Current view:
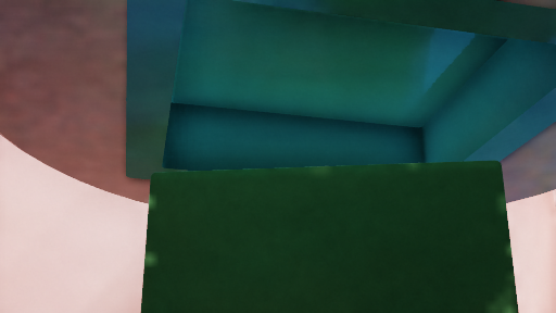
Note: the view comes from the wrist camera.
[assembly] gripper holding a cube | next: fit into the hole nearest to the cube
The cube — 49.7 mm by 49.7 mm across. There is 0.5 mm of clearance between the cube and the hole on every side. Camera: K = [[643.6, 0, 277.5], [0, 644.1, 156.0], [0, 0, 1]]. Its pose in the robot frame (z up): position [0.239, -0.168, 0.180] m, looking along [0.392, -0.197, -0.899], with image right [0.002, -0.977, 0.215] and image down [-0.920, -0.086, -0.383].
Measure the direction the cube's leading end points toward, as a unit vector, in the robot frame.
[1.00, 0.01, 0.06]
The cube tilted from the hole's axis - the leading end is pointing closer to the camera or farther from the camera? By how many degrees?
closer, 3.7°
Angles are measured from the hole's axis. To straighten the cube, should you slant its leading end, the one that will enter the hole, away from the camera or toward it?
away
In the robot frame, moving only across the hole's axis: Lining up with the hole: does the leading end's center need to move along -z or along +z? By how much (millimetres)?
+z, 21 mm
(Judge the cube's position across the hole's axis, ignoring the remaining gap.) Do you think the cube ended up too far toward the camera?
No
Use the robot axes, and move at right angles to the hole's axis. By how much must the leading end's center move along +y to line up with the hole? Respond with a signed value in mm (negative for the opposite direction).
+4
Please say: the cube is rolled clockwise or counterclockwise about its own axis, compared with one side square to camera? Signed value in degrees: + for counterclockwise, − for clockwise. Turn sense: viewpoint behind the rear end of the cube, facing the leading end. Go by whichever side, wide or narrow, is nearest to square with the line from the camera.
+2.5
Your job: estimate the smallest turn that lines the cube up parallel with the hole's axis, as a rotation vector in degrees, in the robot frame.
[0, 4, -1]
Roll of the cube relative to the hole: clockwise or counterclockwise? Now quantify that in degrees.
counterclockwise, 19.5°
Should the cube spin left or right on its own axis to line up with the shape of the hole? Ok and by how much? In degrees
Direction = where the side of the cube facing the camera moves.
right, 19.5°
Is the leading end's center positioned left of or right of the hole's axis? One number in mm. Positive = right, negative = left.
-3
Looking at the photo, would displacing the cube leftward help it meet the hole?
No
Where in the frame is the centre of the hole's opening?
(341, 120)
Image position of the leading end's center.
(328, 209)
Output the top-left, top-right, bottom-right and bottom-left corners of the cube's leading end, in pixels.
(149, 170), (502, 158), (454, 236), (220, 241)
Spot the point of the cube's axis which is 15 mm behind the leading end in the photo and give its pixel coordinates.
(330, 295)
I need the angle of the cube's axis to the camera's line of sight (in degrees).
75.4°
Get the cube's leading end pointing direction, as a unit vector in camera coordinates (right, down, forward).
[0.00, -0.94, 0.33]
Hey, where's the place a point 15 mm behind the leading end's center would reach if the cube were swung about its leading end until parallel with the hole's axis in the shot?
(331, 294)
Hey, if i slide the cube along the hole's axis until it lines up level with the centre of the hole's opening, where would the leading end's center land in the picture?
(327, 173)
